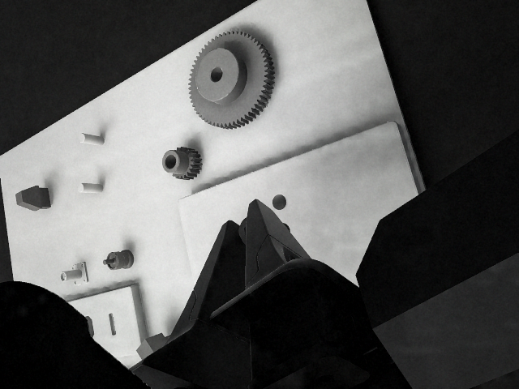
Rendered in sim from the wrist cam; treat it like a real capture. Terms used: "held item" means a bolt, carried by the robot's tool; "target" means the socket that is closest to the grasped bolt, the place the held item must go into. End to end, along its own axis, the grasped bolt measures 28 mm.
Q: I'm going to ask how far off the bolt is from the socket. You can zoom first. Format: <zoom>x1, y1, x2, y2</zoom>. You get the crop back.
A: <zoom>240, 150, 380, 290</zoom>
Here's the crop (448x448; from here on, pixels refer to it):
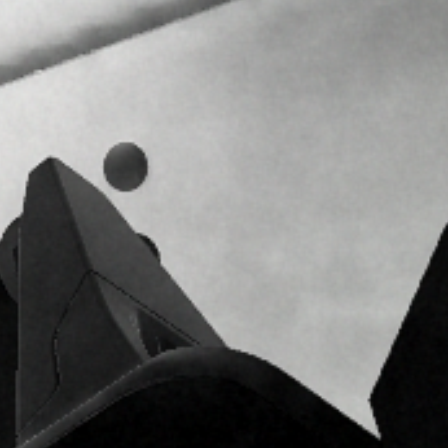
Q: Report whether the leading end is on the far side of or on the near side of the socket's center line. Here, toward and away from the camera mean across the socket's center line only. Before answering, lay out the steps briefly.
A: Leading end at (136, 260), socket at (125, 166)
Gap along the axis ≈ 41.4 mm
Pushed straight in, it lands at (240, 248)
Its miss has a component of 112.3 px to the near side
Scale that way ≈ 5.1 px/mm
Offset = 112.3 / 5.1 = 22.0 mm
So: near side
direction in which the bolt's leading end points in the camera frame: [0.50, 0.09, 0.86]
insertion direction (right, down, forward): [0.49, 0.03, 0.87]
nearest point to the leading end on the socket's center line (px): (5, 162)
